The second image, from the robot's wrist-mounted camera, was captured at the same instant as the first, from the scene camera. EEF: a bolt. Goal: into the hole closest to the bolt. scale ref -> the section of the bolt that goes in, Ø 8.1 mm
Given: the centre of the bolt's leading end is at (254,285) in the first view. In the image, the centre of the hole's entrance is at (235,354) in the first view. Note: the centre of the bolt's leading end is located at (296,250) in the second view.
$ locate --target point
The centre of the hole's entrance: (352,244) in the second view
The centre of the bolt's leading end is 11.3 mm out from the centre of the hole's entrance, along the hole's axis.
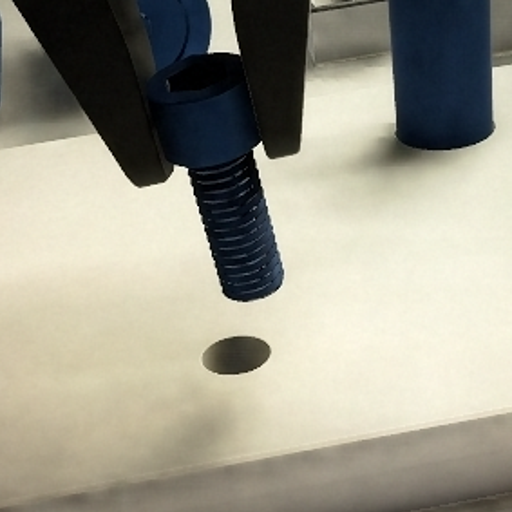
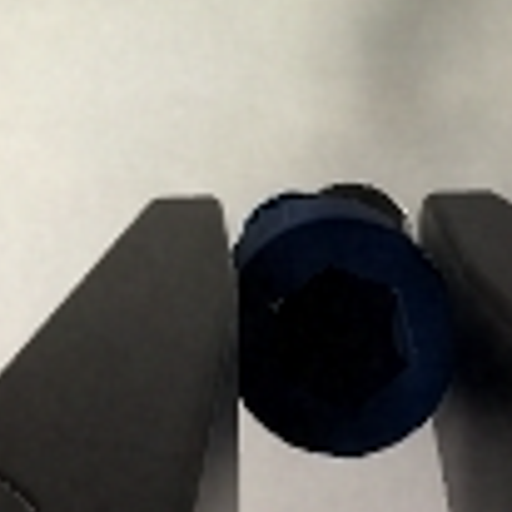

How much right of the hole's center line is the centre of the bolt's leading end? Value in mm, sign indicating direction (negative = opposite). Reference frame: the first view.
4
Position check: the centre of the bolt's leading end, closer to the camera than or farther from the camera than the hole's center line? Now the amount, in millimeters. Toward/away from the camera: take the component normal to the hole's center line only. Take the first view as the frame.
closer, 2 mm
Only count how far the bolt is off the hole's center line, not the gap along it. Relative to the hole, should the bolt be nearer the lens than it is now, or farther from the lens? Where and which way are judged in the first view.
Farther
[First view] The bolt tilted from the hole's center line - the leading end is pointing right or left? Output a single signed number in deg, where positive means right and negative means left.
6
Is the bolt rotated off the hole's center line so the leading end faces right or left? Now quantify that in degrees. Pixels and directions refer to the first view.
right, 6°
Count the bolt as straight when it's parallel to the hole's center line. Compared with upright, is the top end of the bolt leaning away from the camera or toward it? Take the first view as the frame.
toward
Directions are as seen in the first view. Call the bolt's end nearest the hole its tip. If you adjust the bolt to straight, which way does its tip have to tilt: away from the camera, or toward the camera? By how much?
Toward the camera, 3 degrees
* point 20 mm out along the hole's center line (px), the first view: (213,218)
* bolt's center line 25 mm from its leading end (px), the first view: (204,105)
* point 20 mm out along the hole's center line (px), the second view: (356,314)
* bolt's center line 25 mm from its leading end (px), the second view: (333,323)
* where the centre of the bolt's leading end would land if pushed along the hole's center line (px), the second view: (299,216)
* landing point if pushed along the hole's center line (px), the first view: (265,359)
